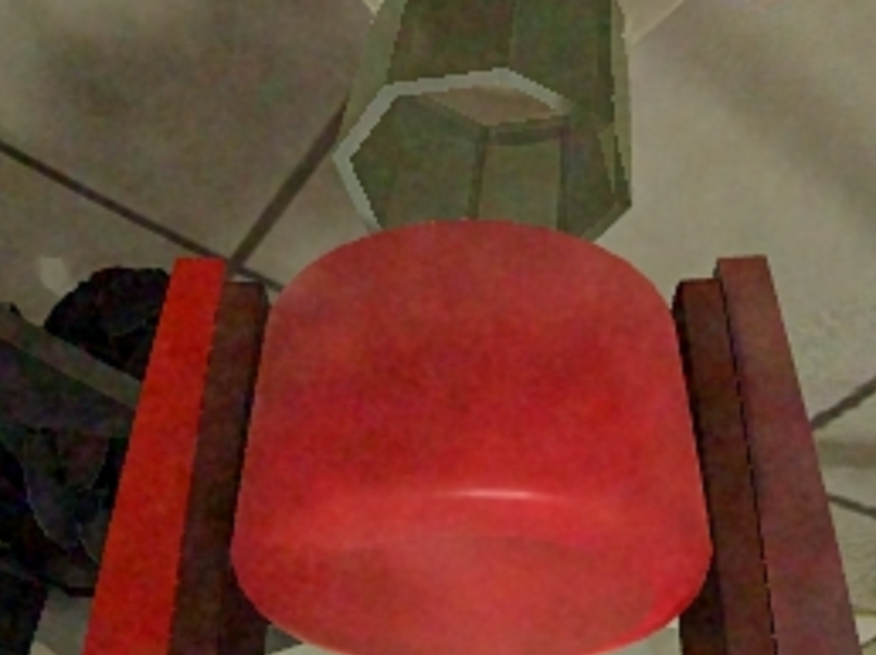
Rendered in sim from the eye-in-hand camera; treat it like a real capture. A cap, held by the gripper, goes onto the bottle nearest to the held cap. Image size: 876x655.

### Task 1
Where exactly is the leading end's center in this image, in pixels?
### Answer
[470, 340]

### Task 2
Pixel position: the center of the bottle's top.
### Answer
[482, 182]

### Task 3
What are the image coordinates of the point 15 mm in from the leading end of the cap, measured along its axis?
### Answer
[471, 508]

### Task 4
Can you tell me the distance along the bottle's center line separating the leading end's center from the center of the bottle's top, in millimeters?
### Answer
15

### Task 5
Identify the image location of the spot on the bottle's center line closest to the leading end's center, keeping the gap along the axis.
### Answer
[464, 318]

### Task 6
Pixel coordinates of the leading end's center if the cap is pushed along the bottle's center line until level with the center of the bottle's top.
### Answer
[486, 205]

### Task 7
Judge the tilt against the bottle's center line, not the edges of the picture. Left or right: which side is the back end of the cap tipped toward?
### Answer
Right

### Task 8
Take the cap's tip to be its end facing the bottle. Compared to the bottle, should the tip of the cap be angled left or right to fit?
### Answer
Right.

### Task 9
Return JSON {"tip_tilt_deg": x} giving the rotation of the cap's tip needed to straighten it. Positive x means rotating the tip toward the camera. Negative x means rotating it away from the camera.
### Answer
{"tip_tilt_deg": 2}

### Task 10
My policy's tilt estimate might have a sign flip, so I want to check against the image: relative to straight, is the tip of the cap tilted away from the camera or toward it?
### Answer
The tip is tilted away from the camera.

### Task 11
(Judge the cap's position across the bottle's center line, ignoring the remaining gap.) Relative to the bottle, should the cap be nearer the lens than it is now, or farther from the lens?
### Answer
Nearer

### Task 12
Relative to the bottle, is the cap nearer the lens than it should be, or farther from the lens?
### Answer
Farther

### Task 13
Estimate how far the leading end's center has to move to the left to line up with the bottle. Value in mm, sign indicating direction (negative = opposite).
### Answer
+1
